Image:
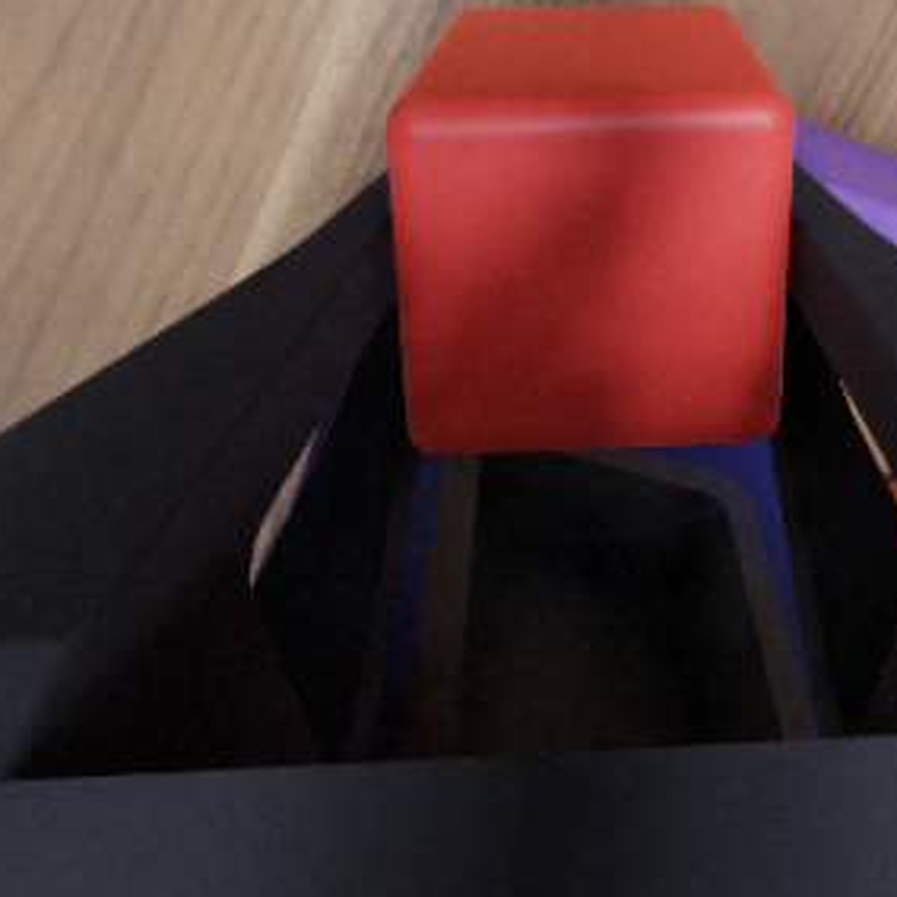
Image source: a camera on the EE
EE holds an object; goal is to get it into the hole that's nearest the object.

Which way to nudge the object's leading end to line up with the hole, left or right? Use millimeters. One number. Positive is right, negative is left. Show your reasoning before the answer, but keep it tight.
Leading end at [596, 339], hole at [619, 596]
Gap along the axis ≈ 36.7 mm
Pushed straight in, it lands at [491, 543]
Its miss has a component of 139.3 px left
Scale that way ≈ 7.23 px/mm
Offset = 139.3 / 7.23 = 19.3 mm
So: 19.3

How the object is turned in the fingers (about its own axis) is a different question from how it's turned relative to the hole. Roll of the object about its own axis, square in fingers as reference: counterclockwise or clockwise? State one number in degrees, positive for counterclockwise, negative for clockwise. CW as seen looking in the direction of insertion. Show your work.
Across its leading end, its midline runs from [443, 344] to [745, 334]
Square in the fingers, that would run from [444, 343] to [745, 335]
So it's rolled about 0°
So: 0

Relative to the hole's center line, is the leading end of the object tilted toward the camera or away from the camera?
Away

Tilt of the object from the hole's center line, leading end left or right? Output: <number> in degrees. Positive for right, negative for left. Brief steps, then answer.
Leading end at [596, 339]
30 mm back along its center line: [593, 130]
If it were straight, that would be at [692, 150]
The difference has a component of 91.8 px left
At about 7.84 px/mm, that's 91.8 / 7.84 = 11.7 mm
Its tail end leans asin(11.7 / 30) = 23° that way, so its leading end points right
So: 23

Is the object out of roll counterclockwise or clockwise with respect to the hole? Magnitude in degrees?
Clockwise, 4 degrees
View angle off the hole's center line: 46 degrees
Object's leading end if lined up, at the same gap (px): [731, 397]
